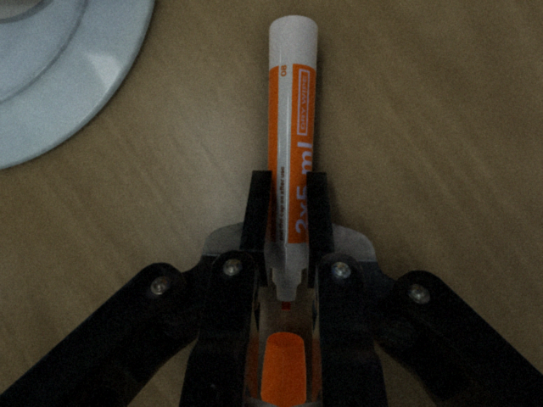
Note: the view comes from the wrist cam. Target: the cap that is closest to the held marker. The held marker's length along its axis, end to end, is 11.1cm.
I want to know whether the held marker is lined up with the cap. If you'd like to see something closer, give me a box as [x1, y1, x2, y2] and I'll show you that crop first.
[200, 240, 360, 400]
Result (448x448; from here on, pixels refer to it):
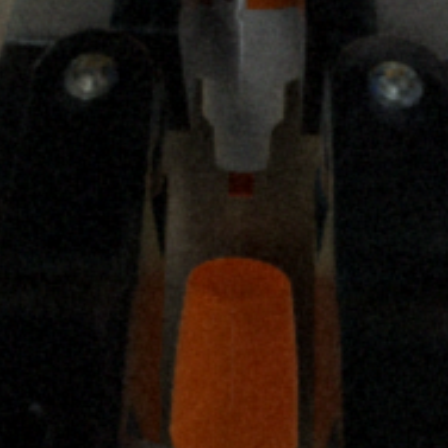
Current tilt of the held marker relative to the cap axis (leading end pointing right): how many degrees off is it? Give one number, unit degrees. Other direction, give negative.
1
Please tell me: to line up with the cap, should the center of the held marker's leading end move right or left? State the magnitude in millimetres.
right, 0.2 mm
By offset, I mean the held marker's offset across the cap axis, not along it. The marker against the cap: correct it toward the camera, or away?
away
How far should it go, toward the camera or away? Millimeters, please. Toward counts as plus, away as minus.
-1.8 mm
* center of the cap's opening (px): (239, 279)
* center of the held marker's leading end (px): (240, 201)
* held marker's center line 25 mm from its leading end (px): (245, 28)
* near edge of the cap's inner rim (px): (238, 300)
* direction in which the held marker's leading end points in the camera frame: [-0.02, 1.00, 0.05]
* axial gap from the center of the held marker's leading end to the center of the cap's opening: 12.1 mm
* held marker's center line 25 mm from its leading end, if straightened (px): (247, 27)
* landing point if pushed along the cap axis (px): (237, 285)
